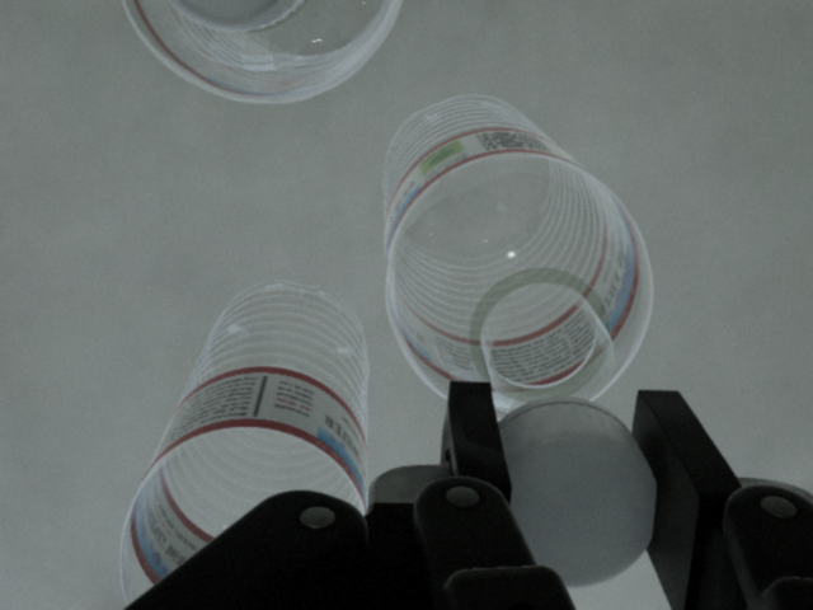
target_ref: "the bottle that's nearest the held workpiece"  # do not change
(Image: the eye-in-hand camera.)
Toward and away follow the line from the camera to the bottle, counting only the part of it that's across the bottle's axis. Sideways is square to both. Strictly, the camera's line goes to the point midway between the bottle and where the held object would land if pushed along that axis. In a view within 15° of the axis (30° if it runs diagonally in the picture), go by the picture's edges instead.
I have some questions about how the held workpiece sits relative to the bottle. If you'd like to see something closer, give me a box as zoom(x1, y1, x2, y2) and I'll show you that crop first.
zoom(370, 180, 800, 610)
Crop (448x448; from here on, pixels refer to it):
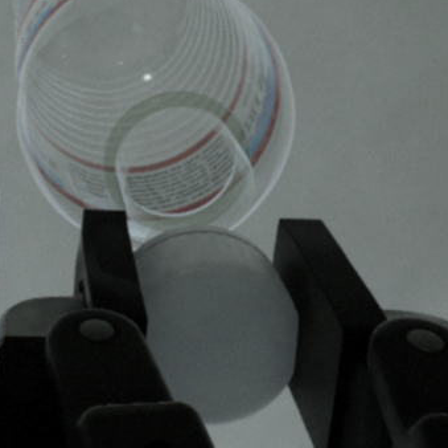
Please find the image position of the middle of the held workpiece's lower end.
(196, 306)
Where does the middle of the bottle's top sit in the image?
(177, 164)
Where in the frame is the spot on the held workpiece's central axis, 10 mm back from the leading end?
(206, 334)
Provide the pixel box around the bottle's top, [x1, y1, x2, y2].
[103, 92, 250, 233]
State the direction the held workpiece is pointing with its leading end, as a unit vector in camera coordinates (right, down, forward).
[-0.02, -0.27, 0.96]
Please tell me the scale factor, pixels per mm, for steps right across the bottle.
5.0
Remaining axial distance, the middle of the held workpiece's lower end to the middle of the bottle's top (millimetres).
41 mm
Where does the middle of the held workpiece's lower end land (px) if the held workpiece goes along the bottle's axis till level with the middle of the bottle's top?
(158, 208)
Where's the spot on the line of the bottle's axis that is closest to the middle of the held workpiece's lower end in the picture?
(220, 253)
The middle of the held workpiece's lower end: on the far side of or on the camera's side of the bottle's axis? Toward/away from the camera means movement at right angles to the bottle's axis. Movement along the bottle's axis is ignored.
Far side
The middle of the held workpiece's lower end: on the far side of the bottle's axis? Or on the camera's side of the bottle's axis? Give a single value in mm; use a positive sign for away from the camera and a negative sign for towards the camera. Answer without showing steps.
7
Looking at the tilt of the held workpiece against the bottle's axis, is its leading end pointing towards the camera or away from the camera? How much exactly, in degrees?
Away, 3.2 degrees
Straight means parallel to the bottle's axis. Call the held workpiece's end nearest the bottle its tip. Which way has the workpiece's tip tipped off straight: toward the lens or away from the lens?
Away from the lens, by 3.2°.
